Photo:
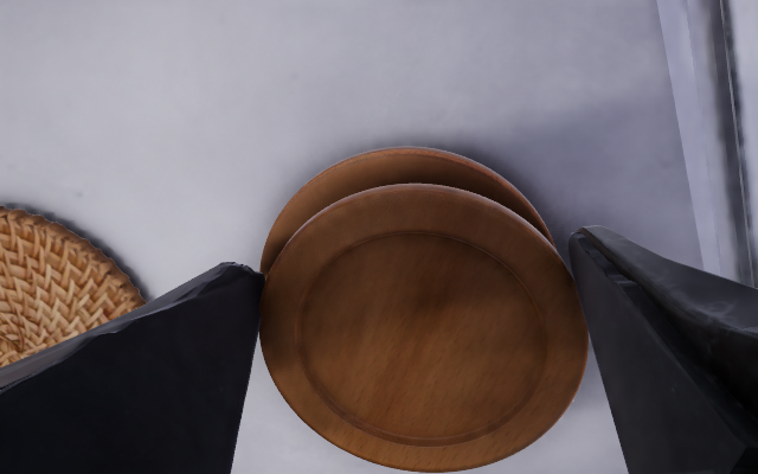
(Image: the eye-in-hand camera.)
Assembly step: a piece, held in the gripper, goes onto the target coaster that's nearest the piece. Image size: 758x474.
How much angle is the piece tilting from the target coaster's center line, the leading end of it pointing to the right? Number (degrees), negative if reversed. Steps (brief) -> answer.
Leading end at (419, 333)
10 mm back along its center line: (416, 353)
If it were straight, that would be at (416, 352)
The difference has a component of 0.5 px to the right
At about 3.69 px/mm, that's 0.5 / 3.69 = 0.1 mm
Its rear end leans asin(0.1 / 10) = 1° that way, so its leading end points to the left
Answer: -1
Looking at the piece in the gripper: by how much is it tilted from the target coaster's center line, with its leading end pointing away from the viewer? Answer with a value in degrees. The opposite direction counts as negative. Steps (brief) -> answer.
Leading end at (419, 333)
10 mm back along its center line: (416, 353)
If it were straight, that would be at (416, 352)
The difference has a component of 1.1 px away from the viewer
At about 3.15 px/mm, that's 1.1 / 3.15 = 0.3 mm
Its rear end leans asin(0.3 / 10) = 2° that way, so its leading end points toward the viewer
Answer: -2
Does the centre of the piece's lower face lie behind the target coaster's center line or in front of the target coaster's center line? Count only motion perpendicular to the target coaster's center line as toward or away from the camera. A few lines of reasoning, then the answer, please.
Leading end at (419, 333), target coaster at (406, 303)
Gap along the axis ≈ 7.0 mm
Pushed straight on, it lands at (420, 321)
Its miss has a component of 15.5 px away from the viewer
Scale that way ≈ 2.96 px/mm
Offset = 15.5 / 2.96 = 5.2 mm
Answer: Behind
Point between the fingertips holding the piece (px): (399, 241)
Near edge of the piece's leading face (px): (445, 183)
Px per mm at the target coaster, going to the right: 3.4
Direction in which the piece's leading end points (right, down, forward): [0.13, -0.39, 0.91]
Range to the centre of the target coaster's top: 16.8 cm
